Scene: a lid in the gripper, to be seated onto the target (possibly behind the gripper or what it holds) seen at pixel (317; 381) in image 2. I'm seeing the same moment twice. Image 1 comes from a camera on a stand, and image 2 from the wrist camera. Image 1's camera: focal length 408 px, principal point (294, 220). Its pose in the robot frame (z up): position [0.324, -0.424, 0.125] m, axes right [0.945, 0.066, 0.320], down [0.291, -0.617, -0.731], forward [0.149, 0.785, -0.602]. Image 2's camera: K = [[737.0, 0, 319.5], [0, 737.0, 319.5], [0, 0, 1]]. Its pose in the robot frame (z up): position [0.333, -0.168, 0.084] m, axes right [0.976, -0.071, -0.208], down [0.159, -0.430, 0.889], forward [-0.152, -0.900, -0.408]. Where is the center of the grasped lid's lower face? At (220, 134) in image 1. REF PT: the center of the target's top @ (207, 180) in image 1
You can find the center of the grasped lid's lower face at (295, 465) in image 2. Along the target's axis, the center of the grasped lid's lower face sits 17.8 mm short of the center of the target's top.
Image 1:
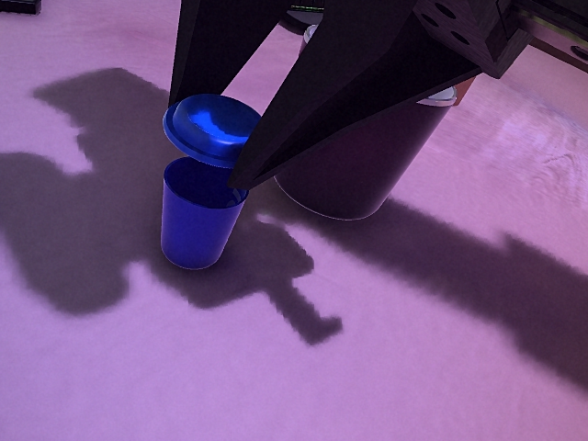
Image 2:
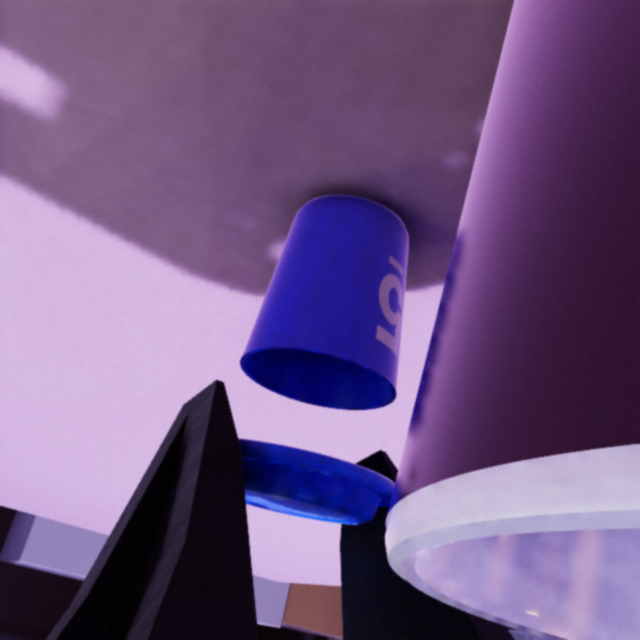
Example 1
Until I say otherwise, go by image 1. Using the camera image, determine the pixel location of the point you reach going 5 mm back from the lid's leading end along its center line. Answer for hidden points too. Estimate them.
(223, 122)
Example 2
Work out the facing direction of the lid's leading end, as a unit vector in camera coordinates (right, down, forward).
[-0.31, 0.69, 0.65]
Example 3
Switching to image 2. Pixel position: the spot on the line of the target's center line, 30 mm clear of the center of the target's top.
(281, 538)
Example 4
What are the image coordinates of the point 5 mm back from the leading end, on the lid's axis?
(289, 493)
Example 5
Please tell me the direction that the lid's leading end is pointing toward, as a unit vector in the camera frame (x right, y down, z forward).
[0.21, -0.92, 0.35]
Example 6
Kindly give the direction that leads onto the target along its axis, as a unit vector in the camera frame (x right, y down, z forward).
[0.21, -0.89, 0.41]
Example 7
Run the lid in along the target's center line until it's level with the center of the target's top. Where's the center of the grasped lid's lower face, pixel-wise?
(316, 374)
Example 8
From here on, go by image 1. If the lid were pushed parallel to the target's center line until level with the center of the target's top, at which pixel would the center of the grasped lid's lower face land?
(210, 175)
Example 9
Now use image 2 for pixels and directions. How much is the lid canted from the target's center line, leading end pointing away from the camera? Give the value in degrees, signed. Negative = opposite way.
-4
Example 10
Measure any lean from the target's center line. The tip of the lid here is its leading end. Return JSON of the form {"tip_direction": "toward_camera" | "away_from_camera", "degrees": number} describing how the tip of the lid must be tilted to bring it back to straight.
{"tip_direction": "away_from_camera", "degrees": 4}
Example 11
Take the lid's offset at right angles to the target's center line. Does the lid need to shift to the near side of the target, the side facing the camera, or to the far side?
far
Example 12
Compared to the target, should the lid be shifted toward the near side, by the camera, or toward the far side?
Toward the far side, 3.5 mm.
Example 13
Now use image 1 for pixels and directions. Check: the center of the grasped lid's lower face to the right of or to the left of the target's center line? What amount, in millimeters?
0.3 mm right
